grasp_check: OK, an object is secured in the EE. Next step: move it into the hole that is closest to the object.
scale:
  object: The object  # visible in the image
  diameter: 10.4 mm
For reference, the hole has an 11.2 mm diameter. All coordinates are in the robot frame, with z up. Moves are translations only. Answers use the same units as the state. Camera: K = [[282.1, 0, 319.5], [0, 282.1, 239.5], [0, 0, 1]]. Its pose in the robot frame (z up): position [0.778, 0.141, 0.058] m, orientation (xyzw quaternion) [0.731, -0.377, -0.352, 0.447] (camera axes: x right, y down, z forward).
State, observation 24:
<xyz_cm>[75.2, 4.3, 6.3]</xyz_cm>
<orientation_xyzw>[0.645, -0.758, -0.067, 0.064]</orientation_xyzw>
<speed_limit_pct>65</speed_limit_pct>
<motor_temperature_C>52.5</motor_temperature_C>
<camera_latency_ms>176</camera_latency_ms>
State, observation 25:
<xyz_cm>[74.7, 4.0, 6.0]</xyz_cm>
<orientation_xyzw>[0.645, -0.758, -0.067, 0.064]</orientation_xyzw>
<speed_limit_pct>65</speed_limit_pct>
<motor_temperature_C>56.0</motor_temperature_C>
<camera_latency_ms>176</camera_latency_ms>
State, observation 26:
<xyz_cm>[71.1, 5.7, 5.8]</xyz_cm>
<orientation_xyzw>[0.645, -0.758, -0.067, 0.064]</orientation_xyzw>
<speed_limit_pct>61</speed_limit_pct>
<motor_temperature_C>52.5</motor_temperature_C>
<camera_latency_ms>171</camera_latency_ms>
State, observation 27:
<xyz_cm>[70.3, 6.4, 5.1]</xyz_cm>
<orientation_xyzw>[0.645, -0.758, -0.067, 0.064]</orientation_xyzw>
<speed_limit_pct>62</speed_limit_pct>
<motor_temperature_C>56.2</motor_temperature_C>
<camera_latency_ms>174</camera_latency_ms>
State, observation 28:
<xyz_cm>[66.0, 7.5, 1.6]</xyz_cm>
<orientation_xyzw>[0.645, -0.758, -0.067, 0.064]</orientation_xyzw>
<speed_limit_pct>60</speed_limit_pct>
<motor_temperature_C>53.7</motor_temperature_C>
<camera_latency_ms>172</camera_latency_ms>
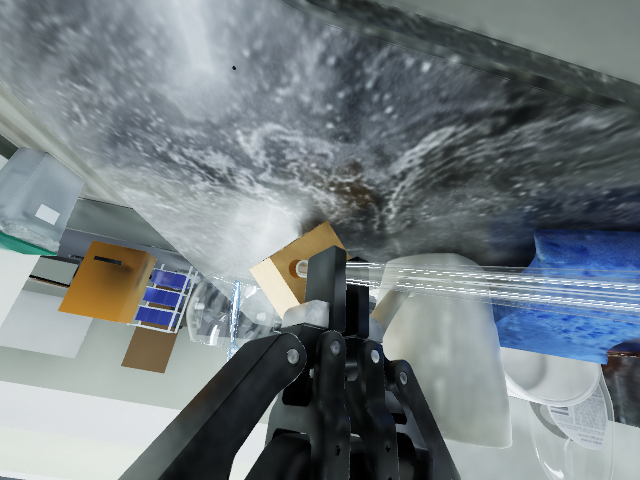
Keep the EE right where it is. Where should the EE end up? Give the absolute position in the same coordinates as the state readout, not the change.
[66.0, 7.5, 1.6]
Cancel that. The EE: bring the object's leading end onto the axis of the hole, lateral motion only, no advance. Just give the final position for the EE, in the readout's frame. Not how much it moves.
[66.0, 7.8, 1.7]
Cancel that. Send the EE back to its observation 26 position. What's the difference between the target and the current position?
[5.1, -1.8, 4.2]
